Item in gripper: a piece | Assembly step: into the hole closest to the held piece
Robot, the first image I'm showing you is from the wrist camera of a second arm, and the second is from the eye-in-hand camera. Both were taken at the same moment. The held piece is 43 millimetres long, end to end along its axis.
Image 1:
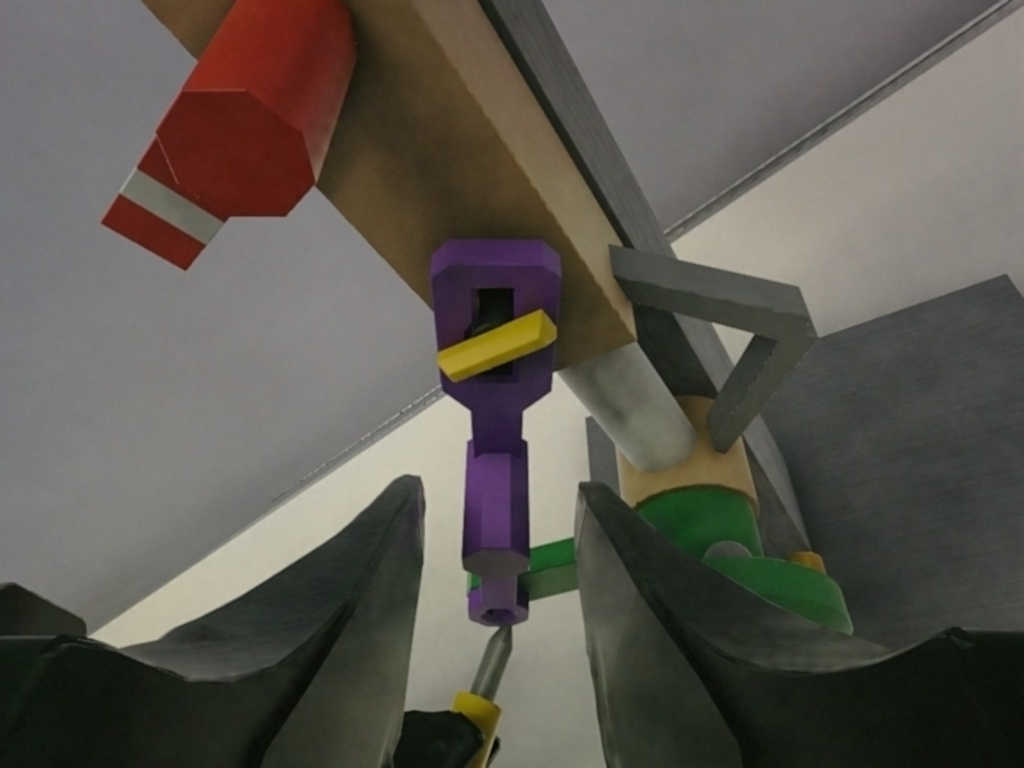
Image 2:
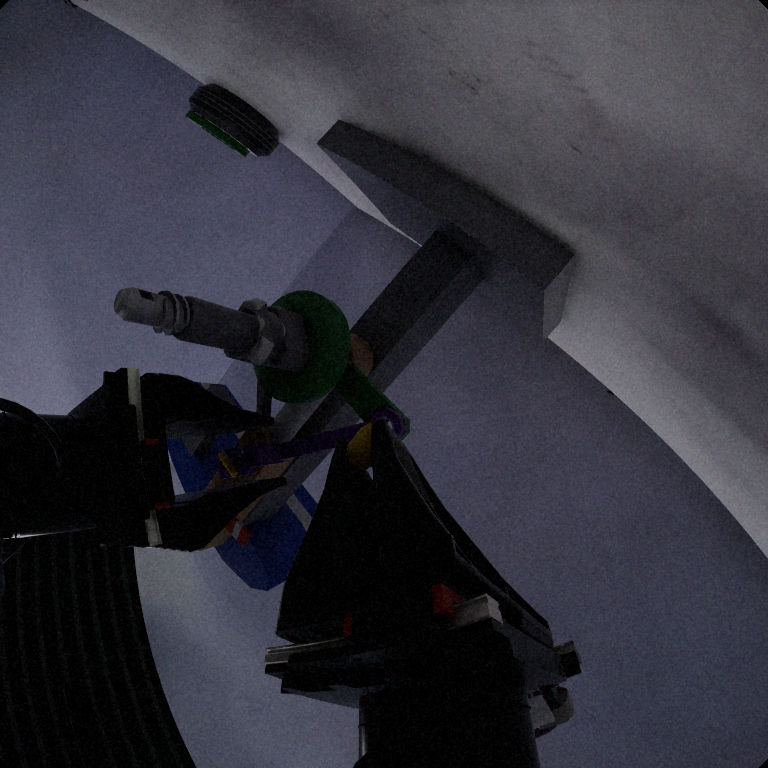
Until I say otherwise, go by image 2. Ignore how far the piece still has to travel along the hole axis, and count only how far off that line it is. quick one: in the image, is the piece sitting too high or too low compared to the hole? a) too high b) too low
a
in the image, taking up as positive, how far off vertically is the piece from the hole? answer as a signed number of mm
+3.0 mm
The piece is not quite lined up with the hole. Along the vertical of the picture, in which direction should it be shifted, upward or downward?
Downward
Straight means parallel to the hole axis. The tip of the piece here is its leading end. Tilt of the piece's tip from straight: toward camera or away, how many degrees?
Away, 11.0°
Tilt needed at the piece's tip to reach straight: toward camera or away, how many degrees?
Toward, 11.0°
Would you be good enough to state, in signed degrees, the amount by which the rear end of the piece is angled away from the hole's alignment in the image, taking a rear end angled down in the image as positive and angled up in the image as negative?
+18.9°
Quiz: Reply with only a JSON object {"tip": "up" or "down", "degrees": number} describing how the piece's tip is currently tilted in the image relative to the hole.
{"tip": "up", "degrees": 18.9}
